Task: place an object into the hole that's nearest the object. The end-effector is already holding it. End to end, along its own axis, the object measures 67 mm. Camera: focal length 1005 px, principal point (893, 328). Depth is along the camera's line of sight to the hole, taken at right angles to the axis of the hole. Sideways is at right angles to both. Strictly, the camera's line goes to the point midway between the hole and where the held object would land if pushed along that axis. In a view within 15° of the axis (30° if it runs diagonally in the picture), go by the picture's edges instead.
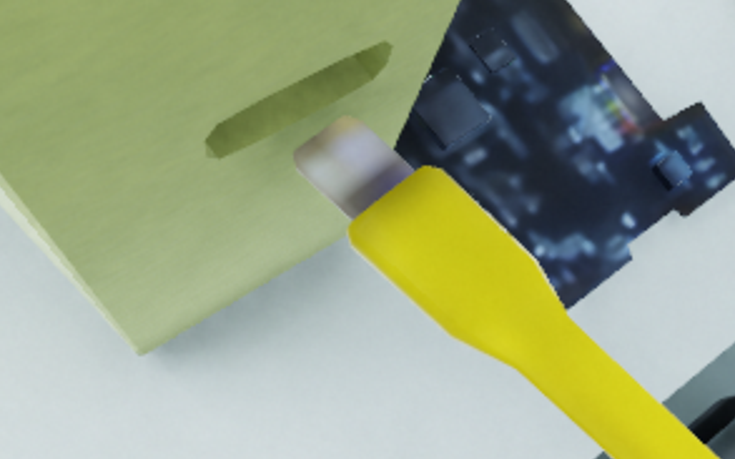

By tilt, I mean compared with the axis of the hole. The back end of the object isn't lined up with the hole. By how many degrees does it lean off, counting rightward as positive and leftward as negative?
+8°
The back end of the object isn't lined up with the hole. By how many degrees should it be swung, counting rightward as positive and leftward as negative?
-8°
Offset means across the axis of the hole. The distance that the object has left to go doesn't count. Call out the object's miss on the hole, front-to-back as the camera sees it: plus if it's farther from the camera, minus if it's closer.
+3 mm
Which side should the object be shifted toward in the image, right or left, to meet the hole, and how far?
Right, 1 mm
